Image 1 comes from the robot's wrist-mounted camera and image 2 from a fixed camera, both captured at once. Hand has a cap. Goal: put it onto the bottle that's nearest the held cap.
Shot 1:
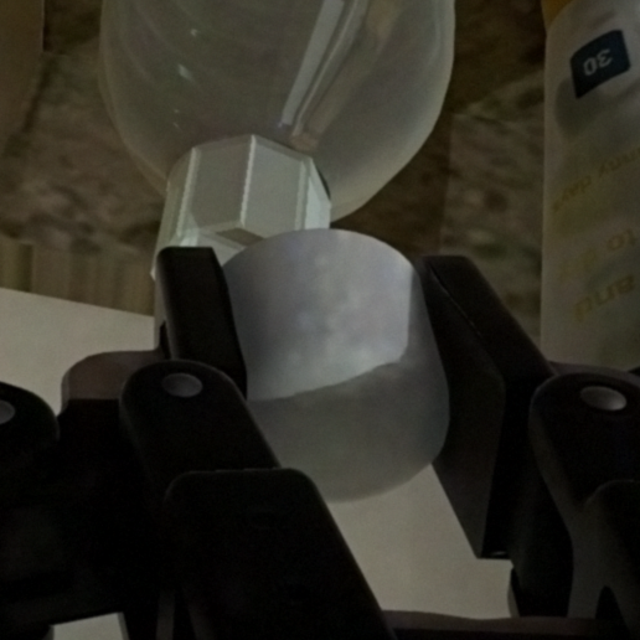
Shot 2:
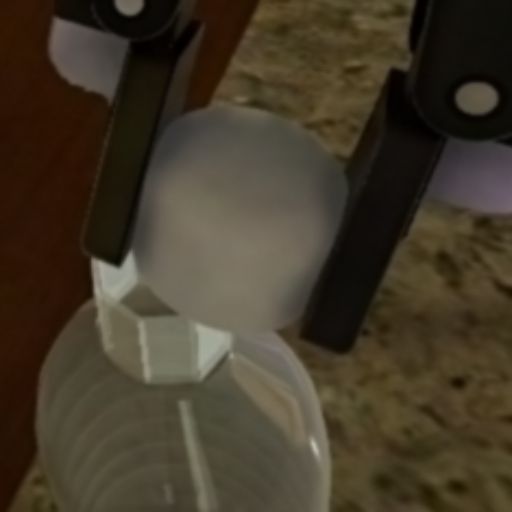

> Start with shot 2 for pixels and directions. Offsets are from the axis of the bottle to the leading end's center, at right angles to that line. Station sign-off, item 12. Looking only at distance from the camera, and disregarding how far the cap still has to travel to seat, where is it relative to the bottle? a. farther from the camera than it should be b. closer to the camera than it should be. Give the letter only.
b
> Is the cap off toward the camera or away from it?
toward
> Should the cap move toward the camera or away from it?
away
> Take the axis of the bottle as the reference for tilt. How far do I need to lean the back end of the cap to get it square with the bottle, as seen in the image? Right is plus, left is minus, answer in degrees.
-10.7°
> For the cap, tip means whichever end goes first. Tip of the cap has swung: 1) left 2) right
1
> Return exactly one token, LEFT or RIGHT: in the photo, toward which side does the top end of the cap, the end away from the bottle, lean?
RIGHT
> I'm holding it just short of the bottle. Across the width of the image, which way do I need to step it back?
To the left.
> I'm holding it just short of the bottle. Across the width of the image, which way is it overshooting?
To the right.
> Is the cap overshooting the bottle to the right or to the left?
right
